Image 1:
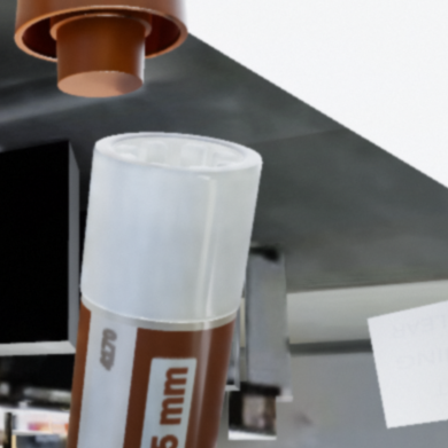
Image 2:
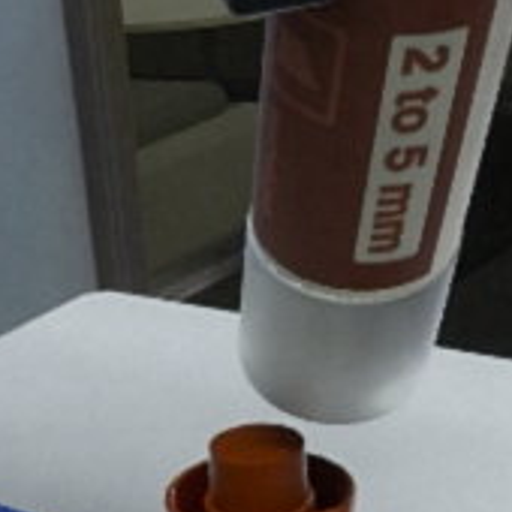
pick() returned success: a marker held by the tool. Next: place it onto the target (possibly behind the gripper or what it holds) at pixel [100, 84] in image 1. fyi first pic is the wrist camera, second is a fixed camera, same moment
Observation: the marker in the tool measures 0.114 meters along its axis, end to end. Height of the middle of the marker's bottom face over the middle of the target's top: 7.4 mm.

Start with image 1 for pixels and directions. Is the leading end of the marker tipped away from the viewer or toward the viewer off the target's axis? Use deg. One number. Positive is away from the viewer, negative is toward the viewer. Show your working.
If it were straight, the marker would be seen about 75° from end-on
It's seen about 102° from end-on
Its rear end leans 102 - 75 = 27° away from the viewer, so its leading end points toward the viewer
=> -27
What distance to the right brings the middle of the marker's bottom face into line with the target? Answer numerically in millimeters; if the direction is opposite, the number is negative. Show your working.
Leading end at [177, 150], target at [100, 84]
Gap along the axis ≈ 7.4 mm
Pushed straight on, it lands at [178, 82]
Its miss has a component of 77.9 px to the right
Scale that way ≈ 9.41 px/mm
Offset = 77.9 / 9.41 = 8.3 mm
=> -8.3
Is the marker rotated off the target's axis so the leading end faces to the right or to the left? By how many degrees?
right, 6 degrees
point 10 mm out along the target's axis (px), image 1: [99, 175]
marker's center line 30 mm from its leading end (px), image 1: [145, 405]
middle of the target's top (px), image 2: [256, 443]
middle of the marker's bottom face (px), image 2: [332, 351]
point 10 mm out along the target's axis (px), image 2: [251, 345]
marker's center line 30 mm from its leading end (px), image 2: [376, 89]
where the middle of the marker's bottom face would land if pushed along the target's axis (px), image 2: [333, 422]
